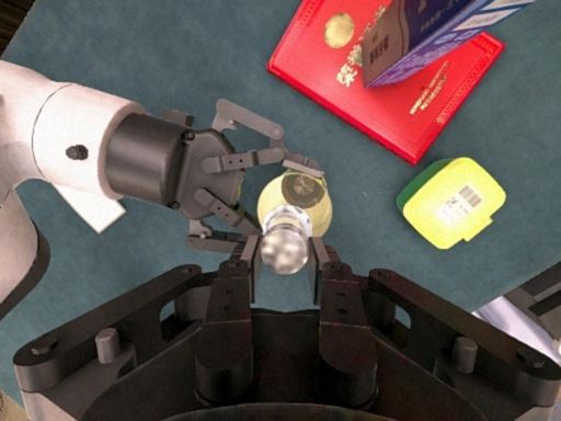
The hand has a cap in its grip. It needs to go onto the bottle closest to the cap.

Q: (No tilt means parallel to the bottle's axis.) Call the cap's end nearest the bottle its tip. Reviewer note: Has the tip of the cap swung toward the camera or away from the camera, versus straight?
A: The tip has swung 9° away from the camera.
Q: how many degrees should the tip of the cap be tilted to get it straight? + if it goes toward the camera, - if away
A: +9°
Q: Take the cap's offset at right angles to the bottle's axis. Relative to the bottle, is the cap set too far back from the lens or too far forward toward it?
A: Too far back from the lens, 5.5 mm.
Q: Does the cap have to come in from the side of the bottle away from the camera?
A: Yes
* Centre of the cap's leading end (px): x=284, y=246
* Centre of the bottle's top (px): x=285, y=234
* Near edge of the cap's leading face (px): x=291, y=223
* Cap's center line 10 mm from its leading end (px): x=284, y=250
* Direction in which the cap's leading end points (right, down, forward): [0.02, -0.11, 0.99]
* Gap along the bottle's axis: 3.4 mm
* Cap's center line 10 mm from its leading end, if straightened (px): x=282, y=252
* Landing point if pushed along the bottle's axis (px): x=285, y=244
